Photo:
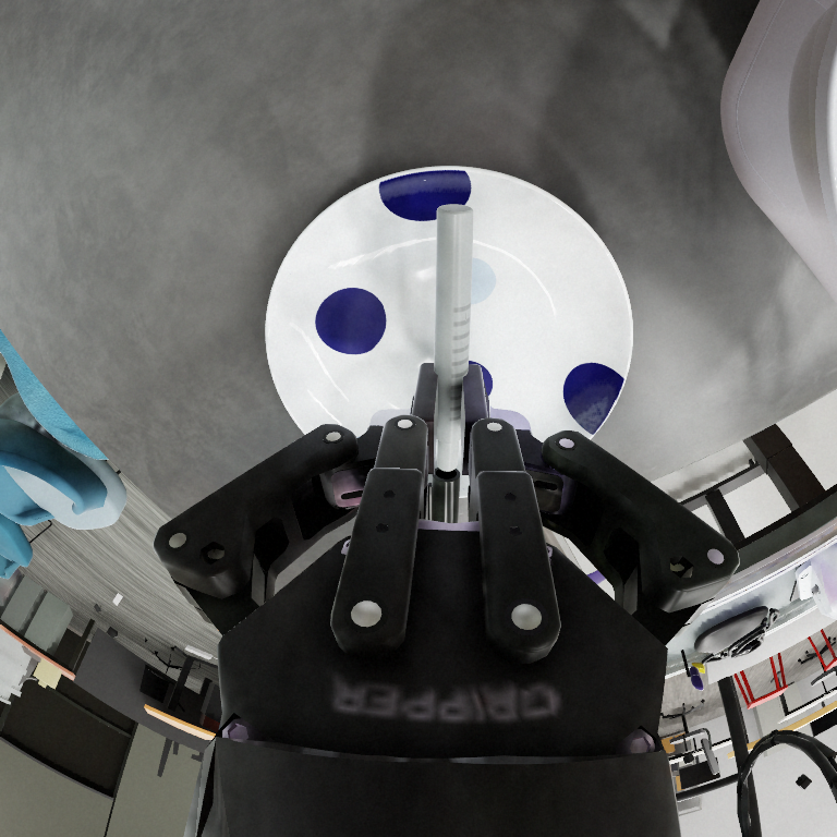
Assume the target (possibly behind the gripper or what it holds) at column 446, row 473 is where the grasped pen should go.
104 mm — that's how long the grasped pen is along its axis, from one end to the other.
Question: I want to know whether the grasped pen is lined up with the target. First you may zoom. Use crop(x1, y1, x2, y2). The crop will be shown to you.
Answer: crop(400, 410, 510, 520)
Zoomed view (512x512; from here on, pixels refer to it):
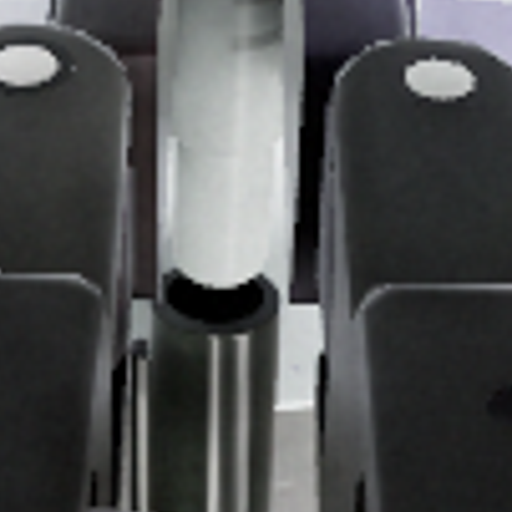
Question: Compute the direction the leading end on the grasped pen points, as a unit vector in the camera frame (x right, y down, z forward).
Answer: [0.02, 0.73, 0.68]
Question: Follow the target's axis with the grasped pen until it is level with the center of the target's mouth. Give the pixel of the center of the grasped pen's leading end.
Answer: (217, 296)
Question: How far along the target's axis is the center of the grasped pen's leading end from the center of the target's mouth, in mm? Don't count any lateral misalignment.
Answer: 5.0 mm
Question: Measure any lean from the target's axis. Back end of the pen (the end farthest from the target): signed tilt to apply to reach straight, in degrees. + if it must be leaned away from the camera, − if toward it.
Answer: 16°
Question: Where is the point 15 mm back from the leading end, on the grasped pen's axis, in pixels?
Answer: (225, 133)
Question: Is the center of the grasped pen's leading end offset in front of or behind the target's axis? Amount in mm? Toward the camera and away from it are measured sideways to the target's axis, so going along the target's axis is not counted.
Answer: 0.1 mm in front
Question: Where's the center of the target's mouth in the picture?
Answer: (215, 295)
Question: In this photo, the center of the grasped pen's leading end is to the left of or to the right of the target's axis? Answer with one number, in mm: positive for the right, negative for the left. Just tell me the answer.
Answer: 0.3
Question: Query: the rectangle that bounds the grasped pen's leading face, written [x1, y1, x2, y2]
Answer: [172, 214, 267, 286]
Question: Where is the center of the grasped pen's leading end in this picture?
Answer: (219, 250)
